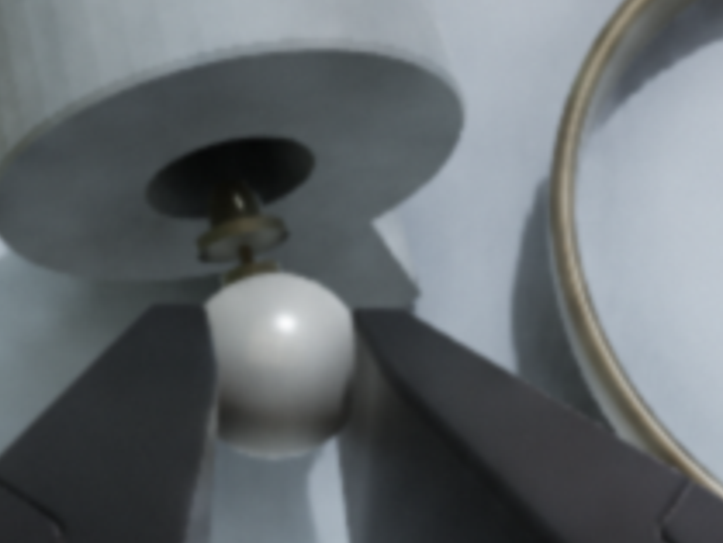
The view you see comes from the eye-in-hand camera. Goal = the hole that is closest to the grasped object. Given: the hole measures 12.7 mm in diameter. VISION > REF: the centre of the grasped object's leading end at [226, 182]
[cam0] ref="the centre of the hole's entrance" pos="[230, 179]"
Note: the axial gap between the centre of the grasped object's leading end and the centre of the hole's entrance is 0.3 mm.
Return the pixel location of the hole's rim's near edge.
[221, 141]

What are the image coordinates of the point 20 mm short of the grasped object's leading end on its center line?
[296, 447]

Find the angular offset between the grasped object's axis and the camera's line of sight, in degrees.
72°

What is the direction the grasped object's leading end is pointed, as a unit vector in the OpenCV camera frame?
[-0.24, -0.94, 0.25]

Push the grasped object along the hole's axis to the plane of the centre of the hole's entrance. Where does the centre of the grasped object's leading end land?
[225, 178]

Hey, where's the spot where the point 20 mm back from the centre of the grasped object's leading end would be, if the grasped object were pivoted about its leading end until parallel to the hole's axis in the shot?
[288, 442]

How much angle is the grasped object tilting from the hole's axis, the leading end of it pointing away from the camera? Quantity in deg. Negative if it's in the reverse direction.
-7

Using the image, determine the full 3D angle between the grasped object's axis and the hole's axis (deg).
7°
